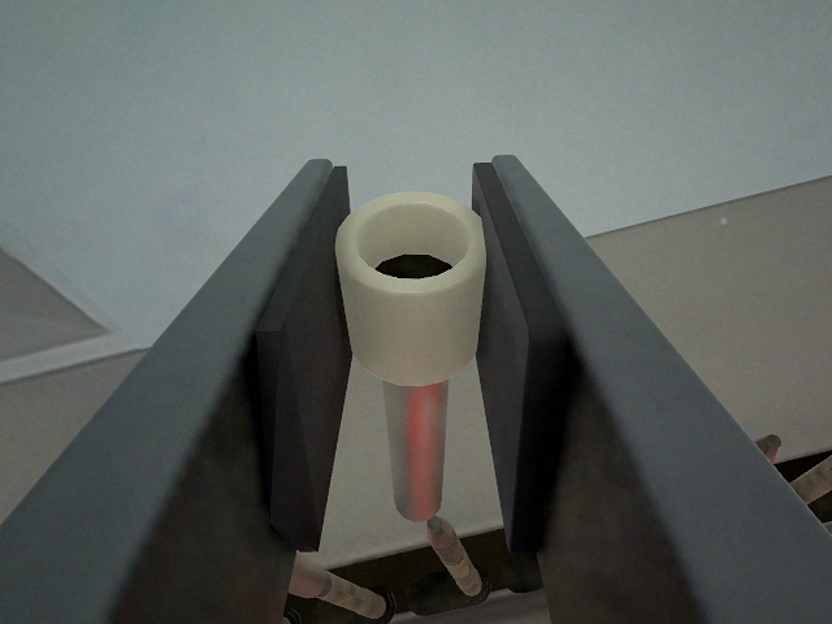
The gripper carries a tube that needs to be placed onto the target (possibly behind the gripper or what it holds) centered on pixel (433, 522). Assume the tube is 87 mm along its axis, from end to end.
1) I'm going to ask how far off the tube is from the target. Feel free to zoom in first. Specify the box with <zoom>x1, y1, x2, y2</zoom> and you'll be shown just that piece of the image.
<zoom>360, 450, 490, 580</zoom>
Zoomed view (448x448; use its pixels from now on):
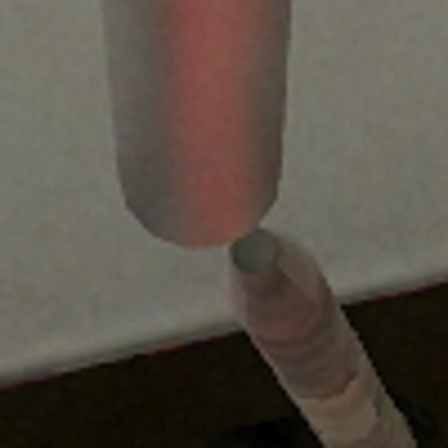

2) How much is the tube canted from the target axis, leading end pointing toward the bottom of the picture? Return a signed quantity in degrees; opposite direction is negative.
+9

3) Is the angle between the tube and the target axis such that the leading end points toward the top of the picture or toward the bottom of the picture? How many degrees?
9° down

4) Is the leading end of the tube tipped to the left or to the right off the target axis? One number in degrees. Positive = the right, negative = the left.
-8

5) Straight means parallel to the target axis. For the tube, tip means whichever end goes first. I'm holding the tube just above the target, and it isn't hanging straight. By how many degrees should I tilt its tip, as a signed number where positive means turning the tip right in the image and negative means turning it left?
8°

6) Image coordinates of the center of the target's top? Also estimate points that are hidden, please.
(251, 250)

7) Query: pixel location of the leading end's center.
(199, 167)

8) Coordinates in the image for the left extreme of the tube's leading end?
(117, 166)

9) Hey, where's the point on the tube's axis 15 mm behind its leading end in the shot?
(197, 76)

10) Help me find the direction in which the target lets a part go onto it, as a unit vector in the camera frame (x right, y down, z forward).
[0.16, 0.54, 0.83]

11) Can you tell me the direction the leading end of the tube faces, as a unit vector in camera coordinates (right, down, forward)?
[0.01, 0.67, 0.74]

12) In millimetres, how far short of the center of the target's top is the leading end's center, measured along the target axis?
Hard to tell from nearly end-on: probably 19 to 37 mm. A side view would settle it.

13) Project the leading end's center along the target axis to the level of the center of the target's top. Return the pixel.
(251, 250)

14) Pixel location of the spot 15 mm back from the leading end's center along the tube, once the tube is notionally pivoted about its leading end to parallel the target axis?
(164, 110)

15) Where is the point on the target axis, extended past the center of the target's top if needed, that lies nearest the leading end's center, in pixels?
(200, 166)

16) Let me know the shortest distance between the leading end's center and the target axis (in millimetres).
0.1
